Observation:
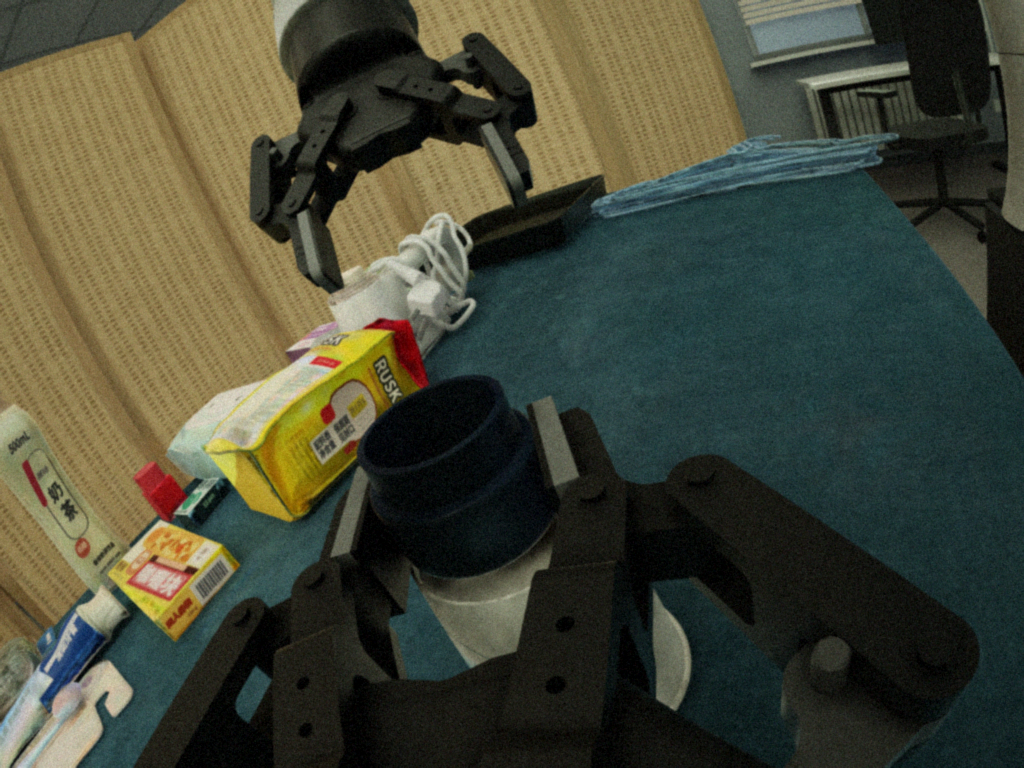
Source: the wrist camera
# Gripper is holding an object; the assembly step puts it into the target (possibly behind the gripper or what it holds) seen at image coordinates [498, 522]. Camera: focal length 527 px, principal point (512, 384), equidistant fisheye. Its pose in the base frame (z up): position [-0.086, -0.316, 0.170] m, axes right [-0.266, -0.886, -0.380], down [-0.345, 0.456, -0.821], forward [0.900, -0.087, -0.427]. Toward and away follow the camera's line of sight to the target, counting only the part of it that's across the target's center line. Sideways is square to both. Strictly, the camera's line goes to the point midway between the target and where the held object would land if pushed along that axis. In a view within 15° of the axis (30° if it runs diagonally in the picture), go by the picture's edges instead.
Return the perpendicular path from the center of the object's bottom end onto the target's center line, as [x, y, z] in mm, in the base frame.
[2.9, -3.0, 0.0]
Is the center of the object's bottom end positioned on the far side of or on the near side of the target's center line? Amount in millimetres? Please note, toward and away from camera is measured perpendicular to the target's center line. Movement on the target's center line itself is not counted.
2.6 mm to the near side
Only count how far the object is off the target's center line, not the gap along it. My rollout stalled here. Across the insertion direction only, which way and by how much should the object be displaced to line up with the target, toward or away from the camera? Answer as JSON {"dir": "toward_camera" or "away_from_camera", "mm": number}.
{"dir": "away_from_camera", "mm": 2.6}
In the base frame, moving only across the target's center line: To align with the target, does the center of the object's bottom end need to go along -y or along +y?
-y
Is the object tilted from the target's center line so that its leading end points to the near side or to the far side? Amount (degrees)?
1.1° to the far side
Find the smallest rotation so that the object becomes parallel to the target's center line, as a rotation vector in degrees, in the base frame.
[-1, 1, 0]
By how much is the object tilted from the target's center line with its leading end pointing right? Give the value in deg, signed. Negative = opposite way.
-1.2
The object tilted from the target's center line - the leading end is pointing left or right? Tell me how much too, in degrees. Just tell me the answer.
1.2° left
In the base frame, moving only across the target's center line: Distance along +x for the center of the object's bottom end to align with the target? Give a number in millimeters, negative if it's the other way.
2.9
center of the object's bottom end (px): (481, 518)
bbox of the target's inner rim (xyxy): [412, 457, 593, 602]
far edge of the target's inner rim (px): (471, 477)
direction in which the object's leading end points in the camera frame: [0.36, 0.82, 0.44]
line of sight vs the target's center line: 52.0°
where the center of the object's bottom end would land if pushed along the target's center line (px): (491, 533)
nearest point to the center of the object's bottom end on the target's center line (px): (489, 506)
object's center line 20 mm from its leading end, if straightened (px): (446, 457)
